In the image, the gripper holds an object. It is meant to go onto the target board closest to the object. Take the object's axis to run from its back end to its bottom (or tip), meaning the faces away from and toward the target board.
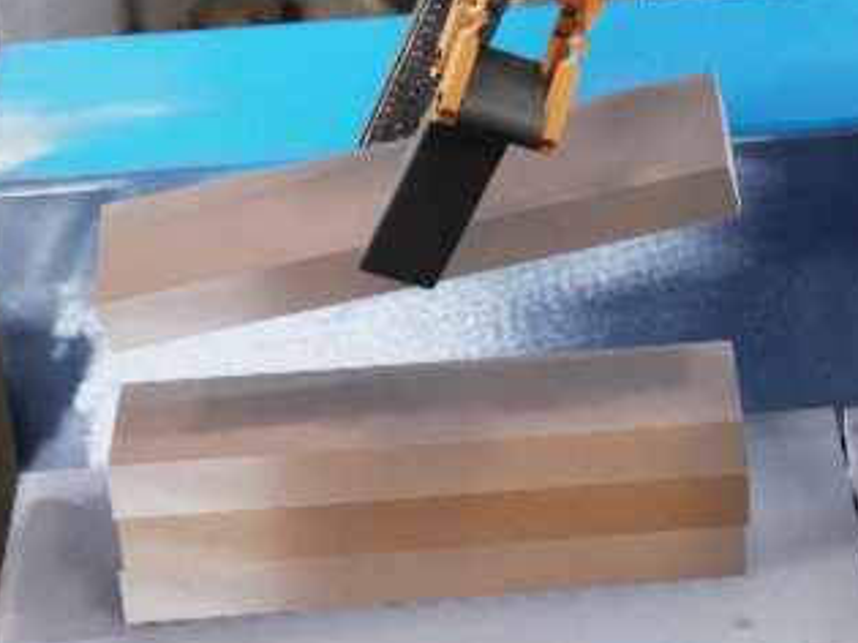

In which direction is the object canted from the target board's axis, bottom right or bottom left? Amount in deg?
right, 11°

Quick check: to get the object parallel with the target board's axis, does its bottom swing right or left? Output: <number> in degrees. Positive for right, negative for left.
-11

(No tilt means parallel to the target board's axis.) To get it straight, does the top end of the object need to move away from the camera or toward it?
Away

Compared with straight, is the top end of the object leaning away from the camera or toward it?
Toward

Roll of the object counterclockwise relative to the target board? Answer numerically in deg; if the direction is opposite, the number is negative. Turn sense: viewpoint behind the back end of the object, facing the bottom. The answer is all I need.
0
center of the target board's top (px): [428, 401]
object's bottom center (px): [425, 234]

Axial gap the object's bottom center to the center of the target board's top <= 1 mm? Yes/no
no
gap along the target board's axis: 52 mm
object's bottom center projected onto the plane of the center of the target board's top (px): [439, 394]
